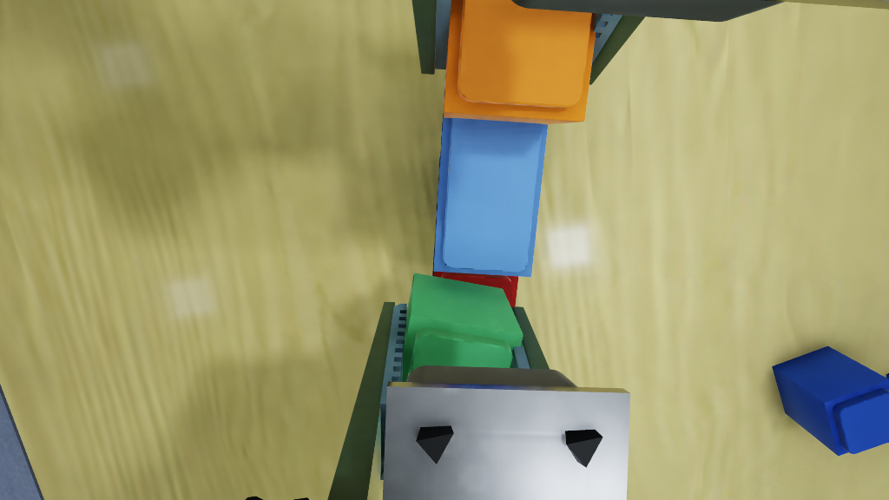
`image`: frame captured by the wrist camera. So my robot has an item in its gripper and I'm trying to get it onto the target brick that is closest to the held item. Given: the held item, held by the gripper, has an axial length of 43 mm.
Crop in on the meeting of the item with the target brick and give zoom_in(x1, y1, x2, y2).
zoom_in(410, 220, 640, 450)
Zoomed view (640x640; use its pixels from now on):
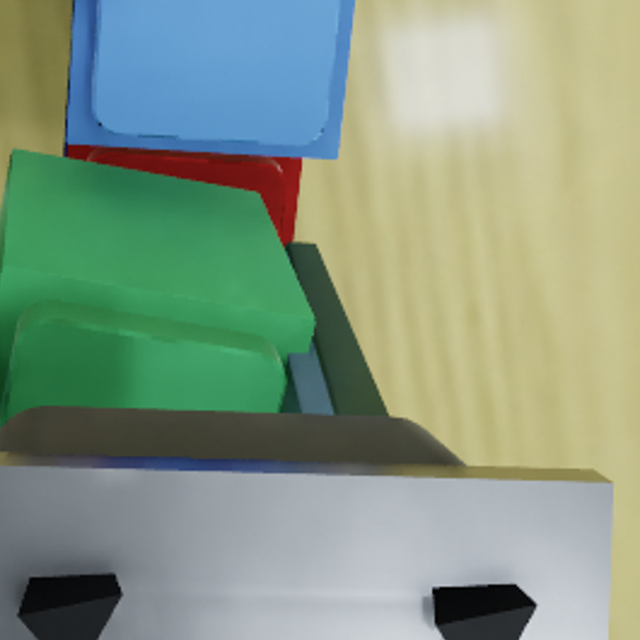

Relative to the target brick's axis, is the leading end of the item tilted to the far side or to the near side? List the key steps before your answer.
If it were straight, the item would be seen about 22° from end-on
It's seen about 23° from end-on
Its back end leans 23 - 22 = 1° to the far side, so its leading end points to the near side
=> Near side

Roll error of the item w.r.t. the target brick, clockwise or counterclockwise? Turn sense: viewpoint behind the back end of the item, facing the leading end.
Clockwise

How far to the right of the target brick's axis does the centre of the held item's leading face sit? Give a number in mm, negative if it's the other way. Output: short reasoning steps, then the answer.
Leading end at [111, 285], target brick at [179, 254]
Gap along the axis ≈ 7.4 mm
Pushed straight on, it lands at [110, 265]
Its miss has a component of 69.9 px left
Scale that way ≈ 7.45 px/mm
Offset = 69.9 / 7.45 = 9.4 mm
=> -9.4

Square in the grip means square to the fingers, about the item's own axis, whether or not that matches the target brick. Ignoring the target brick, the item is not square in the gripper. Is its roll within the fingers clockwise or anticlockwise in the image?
Clockwise

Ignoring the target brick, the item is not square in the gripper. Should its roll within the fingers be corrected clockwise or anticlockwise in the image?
Anticlockwise

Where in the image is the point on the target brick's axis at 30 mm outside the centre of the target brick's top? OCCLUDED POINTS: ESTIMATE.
[198, 348]

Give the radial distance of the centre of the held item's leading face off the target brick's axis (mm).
9.4 mm
